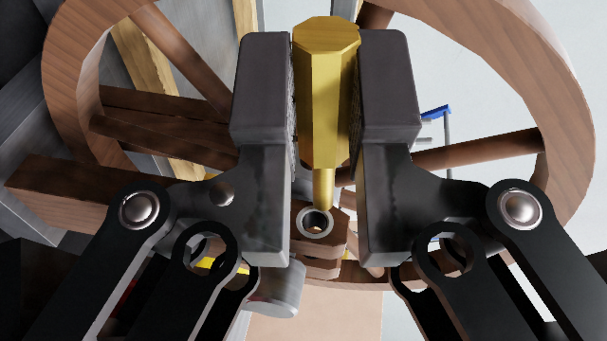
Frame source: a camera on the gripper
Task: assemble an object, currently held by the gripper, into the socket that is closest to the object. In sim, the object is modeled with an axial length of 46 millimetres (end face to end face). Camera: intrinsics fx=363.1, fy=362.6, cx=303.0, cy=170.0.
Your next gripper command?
Shift the object 2 mm left and 5 mm closer to the camera. Then slide it straight in.
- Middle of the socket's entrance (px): [314, 221]
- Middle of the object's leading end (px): [323, 204]
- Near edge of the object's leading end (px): [322, 213]
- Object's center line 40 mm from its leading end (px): [325, 67]
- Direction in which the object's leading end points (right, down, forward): [0.03, 0.62, 0.78]
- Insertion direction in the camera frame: [0.01, 0.60, 0.80]
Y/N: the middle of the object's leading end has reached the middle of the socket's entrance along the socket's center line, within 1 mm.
Yes
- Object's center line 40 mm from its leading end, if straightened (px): [330, 70]
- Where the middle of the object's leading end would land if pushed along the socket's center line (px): [322, 205]
